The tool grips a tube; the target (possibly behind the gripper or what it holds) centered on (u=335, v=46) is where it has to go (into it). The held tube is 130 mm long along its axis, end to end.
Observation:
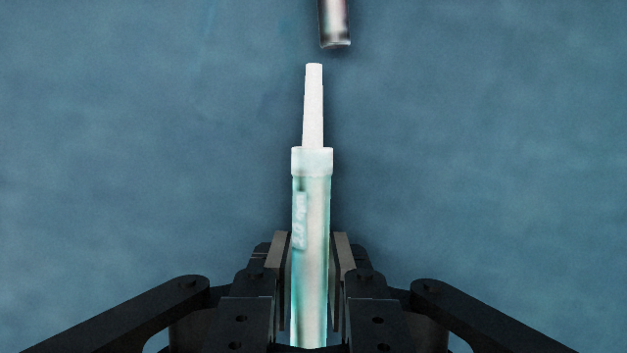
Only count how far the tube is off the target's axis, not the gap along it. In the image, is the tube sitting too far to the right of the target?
No
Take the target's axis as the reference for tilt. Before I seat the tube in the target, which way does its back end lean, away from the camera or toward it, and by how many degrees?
Toward the camera, by 3.8 degrees.
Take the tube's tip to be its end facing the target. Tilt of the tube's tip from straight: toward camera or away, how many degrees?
Away, 3.8°
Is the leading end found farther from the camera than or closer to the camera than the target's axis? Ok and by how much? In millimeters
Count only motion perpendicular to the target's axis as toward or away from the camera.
Unclear from this view: somewhere between 3.0 mm closer and 9.0 mm farther. A closer look or another angle would help.
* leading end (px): (314, 64)
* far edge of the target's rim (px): (335, 48)
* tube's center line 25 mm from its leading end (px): (312, 132)
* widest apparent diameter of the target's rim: 26 px
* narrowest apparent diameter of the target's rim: 3 px
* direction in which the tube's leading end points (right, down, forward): [0.02, -0.99, -0.14]
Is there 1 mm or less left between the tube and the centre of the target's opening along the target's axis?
no
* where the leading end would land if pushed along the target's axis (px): (312, 49)
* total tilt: 7.2 degrees
